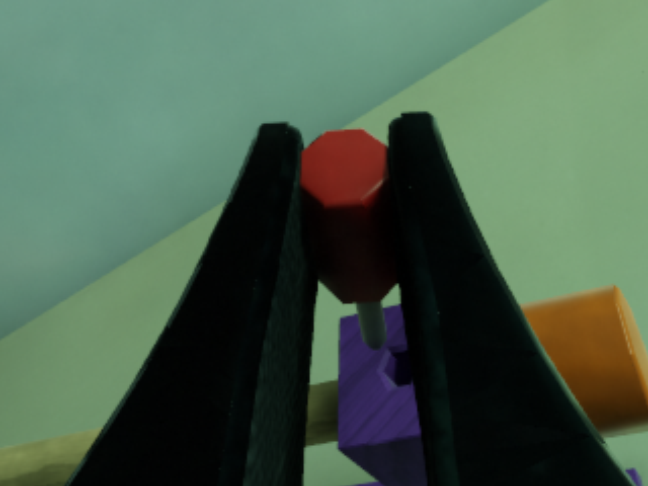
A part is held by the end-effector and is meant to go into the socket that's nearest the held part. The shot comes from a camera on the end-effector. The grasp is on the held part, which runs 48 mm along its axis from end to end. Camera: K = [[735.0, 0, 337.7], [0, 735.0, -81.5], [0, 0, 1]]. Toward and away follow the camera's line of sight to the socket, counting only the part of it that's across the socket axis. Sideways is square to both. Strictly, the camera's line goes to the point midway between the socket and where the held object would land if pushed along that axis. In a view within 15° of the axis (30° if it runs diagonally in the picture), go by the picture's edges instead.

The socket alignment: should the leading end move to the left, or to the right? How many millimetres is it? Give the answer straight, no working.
left, 0.1 mm

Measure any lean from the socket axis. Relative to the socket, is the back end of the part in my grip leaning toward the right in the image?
Yes
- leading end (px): (376, 344)
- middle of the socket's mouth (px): (398, 366)
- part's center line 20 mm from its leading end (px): (364, 278)
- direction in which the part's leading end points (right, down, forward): [0.12, 0.83, 0.55]
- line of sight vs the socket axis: 32°
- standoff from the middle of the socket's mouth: 9.5 mm
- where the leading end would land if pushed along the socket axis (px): (398, 367)
